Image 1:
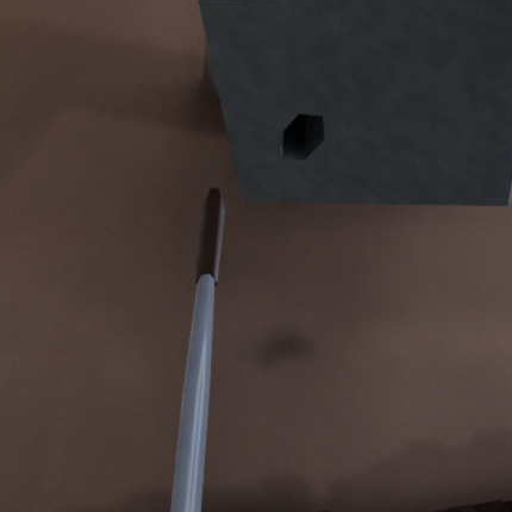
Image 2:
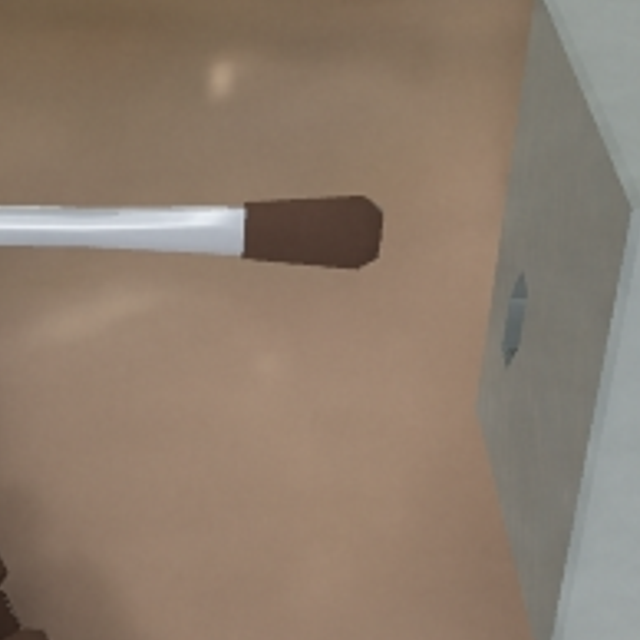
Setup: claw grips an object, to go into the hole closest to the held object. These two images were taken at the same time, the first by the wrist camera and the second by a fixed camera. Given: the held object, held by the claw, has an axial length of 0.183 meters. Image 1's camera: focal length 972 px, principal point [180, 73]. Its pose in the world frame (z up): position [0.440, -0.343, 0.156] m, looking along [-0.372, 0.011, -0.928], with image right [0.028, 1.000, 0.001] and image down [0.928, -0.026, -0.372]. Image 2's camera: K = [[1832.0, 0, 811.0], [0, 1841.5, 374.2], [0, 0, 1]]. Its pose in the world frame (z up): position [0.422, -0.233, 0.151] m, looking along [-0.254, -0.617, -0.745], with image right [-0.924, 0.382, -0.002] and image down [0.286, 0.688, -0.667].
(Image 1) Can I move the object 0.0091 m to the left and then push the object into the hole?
No. That move goes the wrong way. Shift the object 0.0091 m to the right. Then push it straight in.

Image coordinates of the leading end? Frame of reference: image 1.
[213, 197]

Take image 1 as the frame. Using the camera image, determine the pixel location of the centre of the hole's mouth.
[301, 137]

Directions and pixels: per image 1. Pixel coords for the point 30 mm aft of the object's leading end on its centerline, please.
[188, 491]

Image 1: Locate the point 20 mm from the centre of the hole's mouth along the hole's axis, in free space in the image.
[293, 302]

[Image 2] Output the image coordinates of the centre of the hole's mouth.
[514, 320]

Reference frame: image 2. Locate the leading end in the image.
[380, 233]

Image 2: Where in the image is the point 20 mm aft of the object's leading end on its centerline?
[98, 228]

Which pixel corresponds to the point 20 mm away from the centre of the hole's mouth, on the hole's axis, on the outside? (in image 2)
[233, 314]

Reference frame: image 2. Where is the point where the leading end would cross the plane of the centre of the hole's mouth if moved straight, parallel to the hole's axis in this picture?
[498, 237]

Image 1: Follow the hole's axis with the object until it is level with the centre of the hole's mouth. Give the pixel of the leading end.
[221, 128]

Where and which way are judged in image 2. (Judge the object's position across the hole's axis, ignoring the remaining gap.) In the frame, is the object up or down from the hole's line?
It's up from the line in the frame.

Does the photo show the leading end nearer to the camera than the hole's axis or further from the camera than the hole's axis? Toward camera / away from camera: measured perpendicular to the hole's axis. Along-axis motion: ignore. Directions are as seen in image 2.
Further

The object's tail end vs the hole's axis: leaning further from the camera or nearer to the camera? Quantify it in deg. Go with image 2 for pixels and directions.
0°
